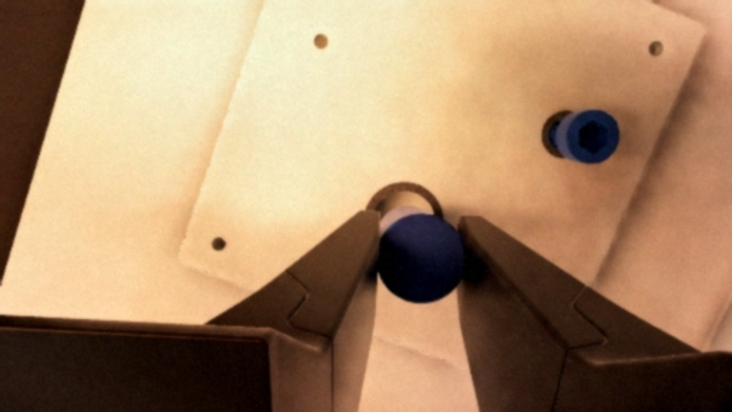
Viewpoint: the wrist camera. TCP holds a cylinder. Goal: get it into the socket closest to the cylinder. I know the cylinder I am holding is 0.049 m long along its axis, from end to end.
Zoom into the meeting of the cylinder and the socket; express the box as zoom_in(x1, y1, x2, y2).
zoom_in(260, 140, 480, 360)
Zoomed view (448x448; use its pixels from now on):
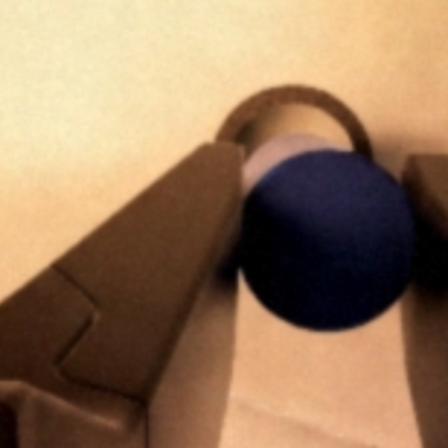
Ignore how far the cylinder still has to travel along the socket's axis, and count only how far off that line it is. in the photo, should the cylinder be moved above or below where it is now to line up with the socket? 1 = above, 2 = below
1
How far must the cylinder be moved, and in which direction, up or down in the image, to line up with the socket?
3 mm up
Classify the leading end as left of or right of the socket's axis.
Right
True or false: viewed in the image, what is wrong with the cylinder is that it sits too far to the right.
True
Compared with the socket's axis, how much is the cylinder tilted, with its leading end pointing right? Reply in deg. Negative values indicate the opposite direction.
1
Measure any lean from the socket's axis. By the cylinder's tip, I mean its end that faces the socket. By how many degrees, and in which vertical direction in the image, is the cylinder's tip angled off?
6° down
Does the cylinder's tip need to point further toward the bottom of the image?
No
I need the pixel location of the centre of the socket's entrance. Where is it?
[291, 166]
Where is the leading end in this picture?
[299, 194]
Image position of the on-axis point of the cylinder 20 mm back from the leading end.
[309, 209]
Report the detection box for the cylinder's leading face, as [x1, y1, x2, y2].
[237, 132, 361, 255]
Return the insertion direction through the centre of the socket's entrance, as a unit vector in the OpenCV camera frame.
[0.01, -0.14, 0.99]
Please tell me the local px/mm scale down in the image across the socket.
7.3
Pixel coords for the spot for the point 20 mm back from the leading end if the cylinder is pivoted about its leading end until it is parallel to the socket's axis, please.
[311, 228]
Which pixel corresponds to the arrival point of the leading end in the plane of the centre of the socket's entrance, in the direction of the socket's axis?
[296, 185]
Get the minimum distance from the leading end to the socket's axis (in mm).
3
